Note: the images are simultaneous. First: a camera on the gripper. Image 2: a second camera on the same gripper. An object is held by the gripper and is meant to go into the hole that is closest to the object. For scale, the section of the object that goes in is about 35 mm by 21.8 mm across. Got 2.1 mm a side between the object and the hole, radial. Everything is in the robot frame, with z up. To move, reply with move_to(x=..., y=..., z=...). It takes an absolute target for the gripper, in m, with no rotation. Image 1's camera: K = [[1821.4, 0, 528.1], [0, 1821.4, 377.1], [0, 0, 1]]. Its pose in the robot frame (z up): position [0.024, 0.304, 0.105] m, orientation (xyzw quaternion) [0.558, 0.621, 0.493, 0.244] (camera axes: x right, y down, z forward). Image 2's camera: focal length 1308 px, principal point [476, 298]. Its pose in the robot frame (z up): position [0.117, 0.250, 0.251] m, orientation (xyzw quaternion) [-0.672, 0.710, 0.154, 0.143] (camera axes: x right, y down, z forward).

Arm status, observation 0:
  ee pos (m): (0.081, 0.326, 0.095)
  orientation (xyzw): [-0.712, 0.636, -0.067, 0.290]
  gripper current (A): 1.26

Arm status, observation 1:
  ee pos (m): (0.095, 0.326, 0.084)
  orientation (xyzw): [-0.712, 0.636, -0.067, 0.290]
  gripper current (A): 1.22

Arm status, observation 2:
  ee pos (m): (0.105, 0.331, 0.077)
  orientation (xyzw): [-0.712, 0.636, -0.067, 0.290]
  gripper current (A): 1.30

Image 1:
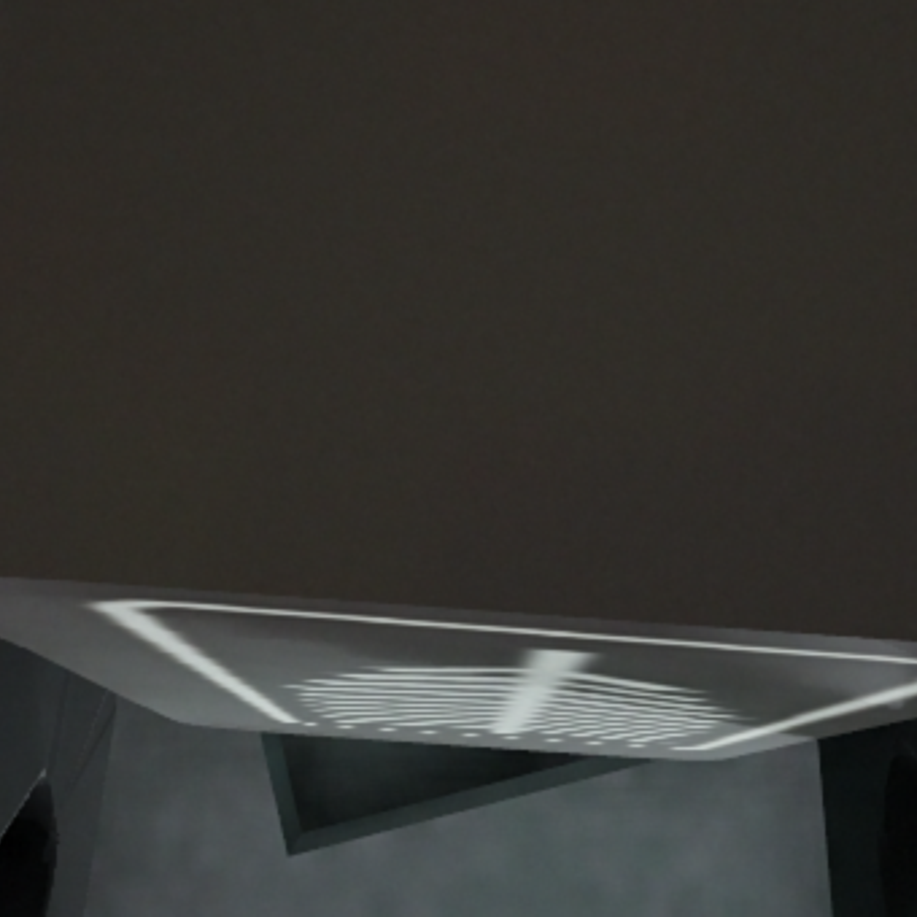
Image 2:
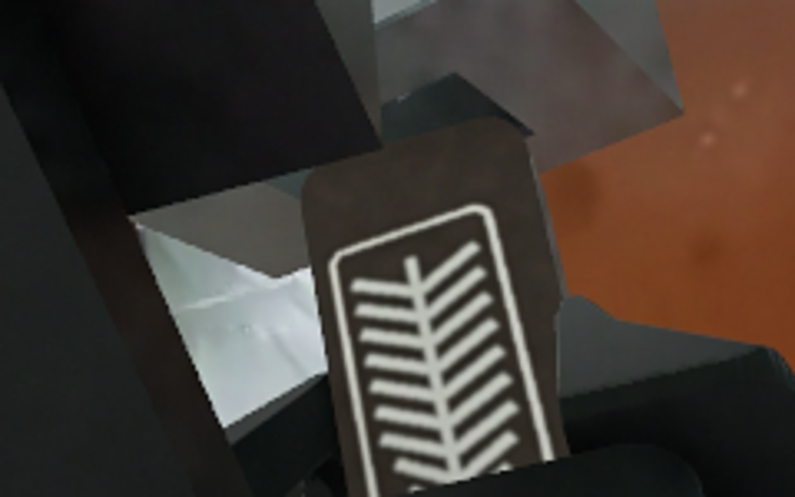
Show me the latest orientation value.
[-0.712, 0.636, -0.067, 0.290]
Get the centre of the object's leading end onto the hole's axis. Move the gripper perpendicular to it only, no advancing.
move_to(x=0.105, y=0.335, z=0.079)
